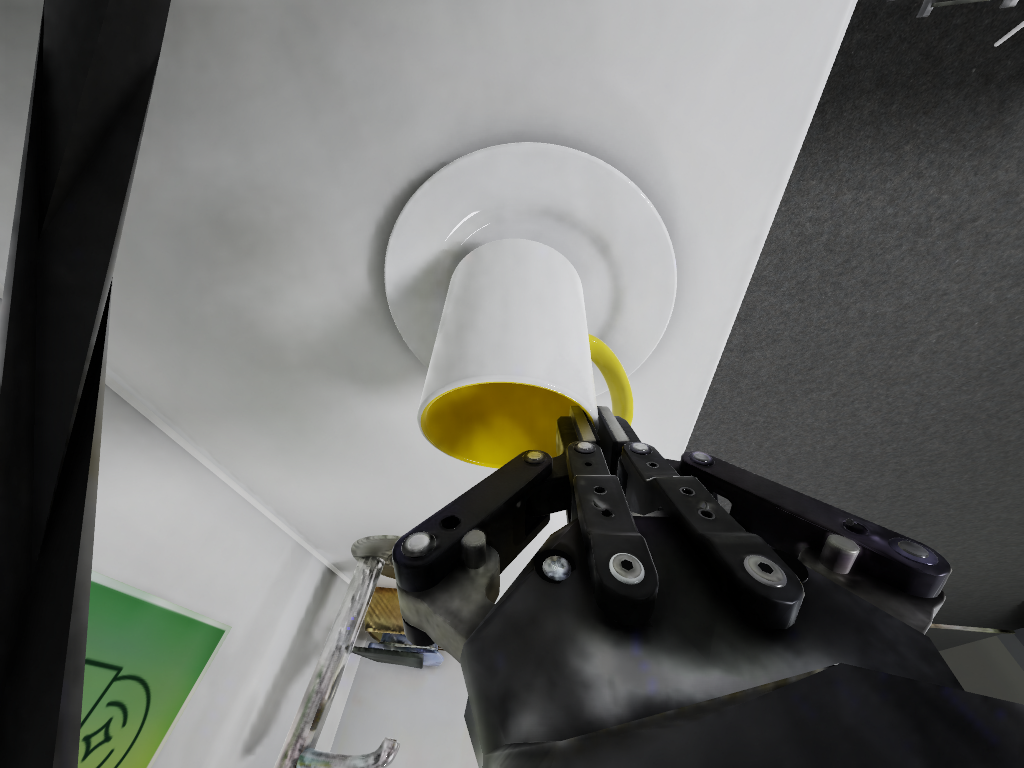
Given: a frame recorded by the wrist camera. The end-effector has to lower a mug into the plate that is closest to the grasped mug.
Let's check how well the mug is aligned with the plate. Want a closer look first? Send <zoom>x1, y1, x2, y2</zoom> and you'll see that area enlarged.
<zoom>260, 0, 880, 620</zoom>
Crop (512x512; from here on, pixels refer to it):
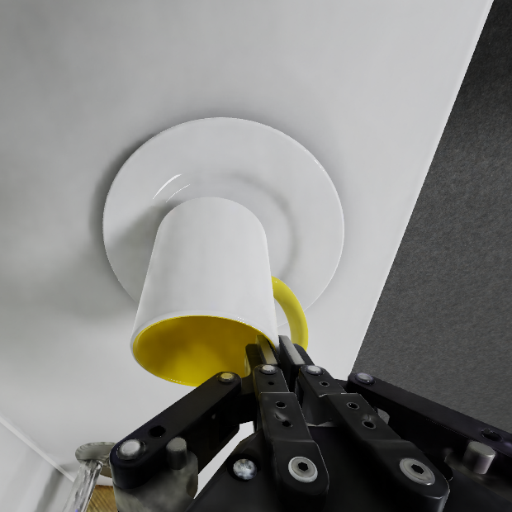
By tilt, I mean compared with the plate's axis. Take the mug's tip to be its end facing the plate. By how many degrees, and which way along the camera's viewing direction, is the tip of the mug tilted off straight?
9° toward the camera
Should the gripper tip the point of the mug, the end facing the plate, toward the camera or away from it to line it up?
Away from it
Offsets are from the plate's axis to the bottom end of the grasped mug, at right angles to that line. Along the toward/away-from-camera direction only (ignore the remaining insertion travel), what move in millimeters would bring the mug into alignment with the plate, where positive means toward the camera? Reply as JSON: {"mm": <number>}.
{"mm": -13.8}
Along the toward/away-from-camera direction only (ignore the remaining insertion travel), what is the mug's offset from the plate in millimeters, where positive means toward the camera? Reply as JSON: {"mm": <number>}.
{"mm": 13.8}
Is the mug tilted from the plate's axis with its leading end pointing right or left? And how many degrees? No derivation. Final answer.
Left, 4°
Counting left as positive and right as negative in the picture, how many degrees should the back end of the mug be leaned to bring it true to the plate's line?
4°
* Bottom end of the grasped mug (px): (211, 246)
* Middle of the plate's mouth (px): (219, 258)
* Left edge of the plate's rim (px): (108, 242)
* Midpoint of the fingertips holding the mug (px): (269, 351)
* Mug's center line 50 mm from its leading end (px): (208, 296)
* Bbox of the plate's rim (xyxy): [108, 128, 337, 335]
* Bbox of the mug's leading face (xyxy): [157, 195, 265, 284]
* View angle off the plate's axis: 32°
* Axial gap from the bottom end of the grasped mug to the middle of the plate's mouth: 7.2 mm
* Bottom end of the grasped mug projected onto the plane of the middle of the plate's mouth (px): (212, 241)
